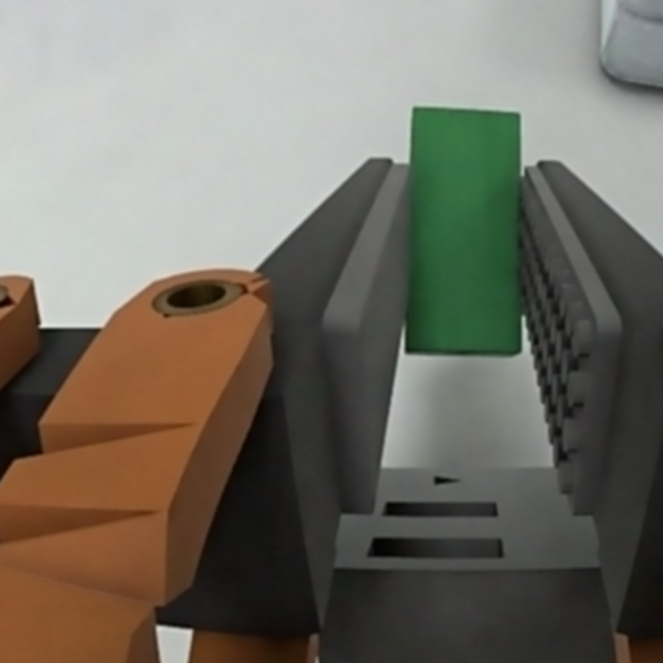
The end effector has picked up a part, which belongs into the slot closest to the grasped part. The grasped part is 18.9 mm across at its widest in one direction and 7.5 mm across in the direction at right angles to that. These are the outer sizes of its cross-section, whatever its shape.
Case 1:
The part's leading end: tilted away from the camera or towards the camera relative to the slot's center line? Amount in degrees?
11 deg towards
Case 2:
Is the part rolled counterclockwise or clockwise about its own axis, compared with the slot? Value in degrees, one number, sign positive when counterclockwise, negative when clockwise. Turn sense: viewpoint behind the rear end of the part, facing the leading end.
6
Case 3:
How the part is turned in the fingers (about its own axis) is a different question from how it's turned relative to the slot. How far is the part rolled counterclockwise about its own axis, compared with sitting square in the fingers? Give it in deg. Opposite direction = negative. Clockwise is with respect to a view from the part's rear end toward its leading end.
5
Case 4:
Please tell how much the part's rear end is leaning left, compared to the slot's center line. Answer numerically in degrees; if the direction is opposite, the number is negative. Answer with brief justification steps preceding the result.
Leading end at (461, 354)
30 mm back along its center line: (464, 181)
If it were straight, that would be at (461, 172)
The difference has a component of 3.2 px right
At about 5.95 px/mm, that's 3.2 / 5.95 = 0.5 mm
Its rear end leans asin(0.5 / 30) = 1° that way, so its leading end points left
Final answer: -1
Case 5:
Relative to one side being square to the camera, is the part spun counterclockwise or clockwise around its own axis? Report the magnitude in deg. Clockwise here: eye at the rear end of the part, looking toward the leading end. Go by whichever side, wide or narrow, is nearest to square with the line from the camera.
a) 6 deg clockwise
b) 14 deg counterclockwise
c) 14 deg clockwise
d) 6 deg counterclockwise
d
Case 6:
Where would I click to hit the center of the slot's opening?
(440, 509)
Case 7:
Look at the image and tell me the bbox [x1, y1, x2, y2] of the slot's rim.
[380, 501, 498, 517]
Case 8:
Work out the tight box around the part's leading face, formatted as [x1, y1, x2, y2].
[403, 350, 523, 357]
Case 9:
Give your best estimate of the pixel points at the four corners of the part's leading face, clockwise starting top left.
(404, 350), (523, 353), (514, 357), (403, 355)
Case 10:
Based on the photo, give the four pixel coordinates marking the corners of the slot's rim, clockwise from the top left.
(385, 501), (496, 501), (498, 517), (380, 516)
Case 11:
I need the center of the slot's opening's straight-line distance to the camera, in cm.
11.6 cm
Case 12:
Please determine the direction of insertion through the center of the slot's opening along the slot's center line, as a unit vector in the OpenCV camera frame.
[0.00, 1.00, 0.10]
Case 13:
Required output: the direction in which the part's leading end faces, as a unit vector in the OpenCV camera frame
[-0.01, 1.00, -0.10]
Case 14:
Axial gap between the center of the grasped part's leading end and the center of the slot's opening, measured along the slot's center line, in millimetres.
26.6 mm
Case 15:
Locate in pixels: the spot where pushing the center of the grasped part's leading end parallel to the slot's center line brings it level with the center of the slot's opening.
(462, 509)
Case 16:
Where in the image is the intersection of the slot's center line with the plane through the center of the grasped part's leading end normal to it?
(438, 354)
